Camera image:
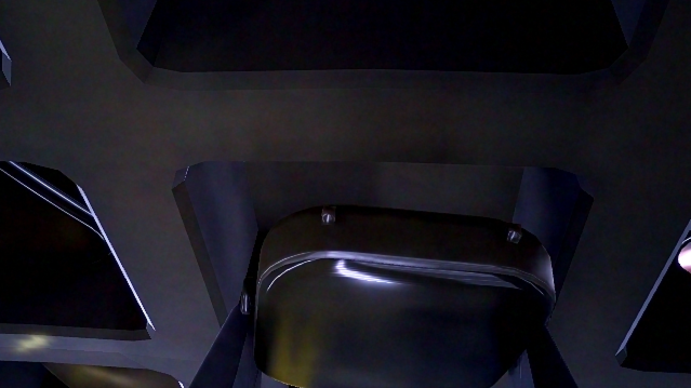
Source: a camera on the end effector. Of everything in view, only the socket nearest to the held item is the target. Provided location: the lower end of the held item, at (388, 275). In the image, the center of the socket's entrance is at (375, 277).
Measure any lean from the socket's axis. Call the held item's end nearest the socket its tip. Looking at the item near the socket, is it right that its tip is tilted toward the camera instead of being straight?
Yes
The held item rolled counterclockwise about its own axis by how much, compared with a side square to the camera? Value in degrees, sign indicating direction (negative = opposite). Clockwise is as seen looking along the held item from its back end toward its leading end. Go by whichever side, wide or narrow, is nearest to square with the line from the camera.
-9
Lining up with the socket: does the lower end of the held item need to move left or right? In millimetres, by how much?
left, 2.2 mm
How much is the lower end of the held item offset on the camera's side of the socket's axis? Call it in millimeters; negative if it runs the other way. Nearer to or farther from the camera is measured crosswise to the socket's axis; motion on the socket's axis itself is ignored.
10.5
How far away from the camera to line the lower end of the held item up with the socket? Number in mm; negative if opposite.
10.5
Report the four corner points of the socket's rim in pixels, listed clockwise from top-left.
(163, 160), (604, 168), (530, 363), (228, 348)
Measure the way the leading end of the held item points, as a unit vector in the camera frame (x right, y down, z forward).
[0.08, -0.85, 0.52]
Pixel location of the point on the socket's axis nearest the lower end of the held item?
(374, 305)
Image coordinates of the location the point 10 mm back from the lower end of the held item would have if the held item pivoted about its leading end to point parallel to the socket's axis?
(387, 332)
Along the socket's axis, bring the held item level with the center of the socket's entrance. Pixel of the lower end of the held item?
(389, 246)
